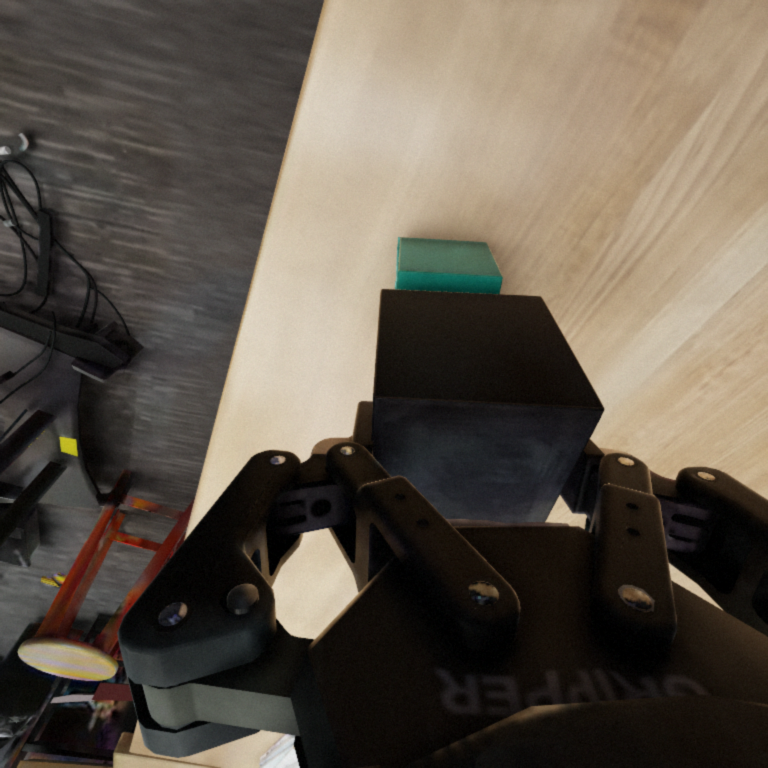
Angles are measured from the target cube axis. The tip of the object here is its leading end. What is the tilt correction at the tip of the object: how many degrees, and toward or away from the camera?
4° away from the camera
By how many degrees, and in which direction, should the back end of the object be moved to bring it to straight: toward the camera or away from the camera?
4°, toward the camera
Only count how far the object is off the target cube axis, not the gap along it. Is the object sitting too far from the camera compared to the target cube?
Yes
